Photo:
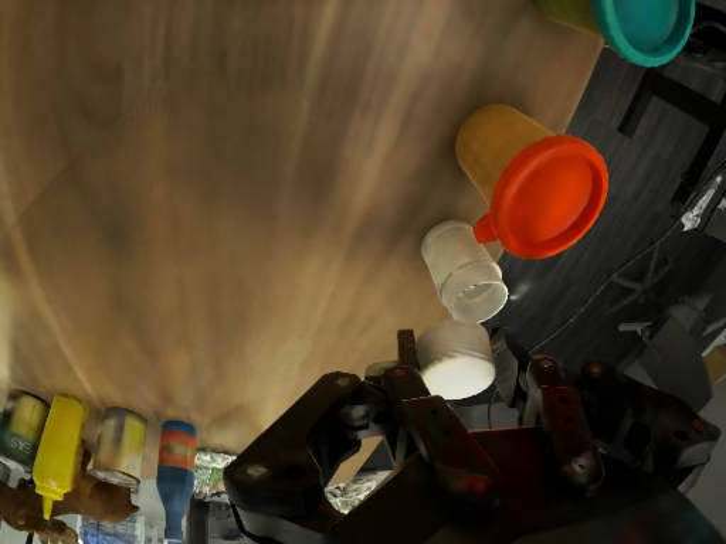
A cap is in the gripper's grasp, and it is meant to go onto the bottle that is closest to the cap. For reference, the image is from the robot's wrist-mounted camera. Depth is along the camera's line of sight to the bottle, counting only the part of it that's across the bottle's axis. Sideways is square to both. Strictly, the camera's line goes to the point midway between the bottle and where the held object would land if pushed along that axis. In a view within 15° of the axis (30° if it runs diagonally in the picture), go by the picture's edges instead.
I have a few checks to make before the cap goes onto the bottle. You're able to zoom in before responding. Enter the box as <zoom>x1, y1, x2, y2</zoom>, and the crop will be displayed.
<zoom>310, 230, 540, 460</zoom>
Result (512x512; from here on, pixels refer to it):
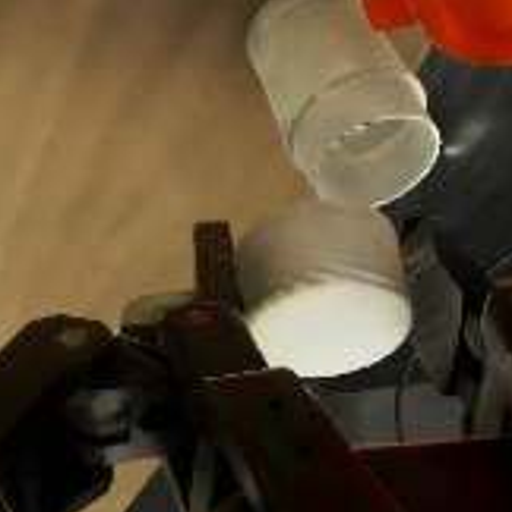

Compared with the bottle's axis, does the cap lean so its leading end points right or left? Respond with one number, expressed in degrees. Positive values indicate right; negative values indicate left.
+9

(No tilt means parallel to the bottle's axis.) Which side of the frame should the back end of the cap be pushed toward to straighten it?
Right

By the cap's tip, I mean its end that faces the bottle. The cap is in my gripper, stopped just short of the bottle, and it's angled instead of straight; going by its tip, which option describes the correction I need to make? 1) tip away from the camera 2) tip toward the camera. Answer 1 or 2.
2

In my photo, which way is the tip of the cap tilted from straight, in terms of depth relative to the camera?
Away from the camera

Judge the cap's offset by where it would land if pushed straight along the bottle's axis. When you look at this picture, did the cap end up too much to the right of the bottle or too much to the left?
left
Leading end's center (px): (315, 253)
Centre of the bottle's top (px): (377, 165)
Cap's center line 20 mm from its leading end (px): (329, 337)
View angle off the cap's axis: 53°
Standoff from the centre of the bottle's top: 15.5 mm
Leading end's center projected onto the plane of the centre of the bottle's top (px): (293, 195)
